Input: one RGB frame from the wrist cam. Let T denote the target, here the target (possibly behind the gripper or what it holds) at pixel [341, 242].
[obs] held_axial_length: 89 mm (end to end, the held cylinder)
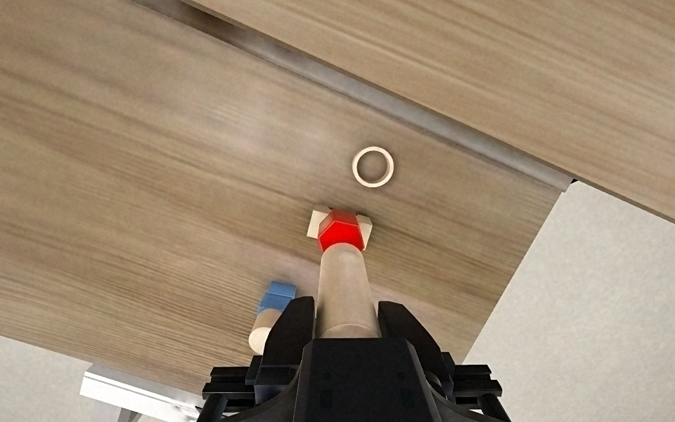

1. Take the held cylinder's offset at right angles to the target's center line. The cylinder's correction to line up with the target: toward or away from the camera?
Away
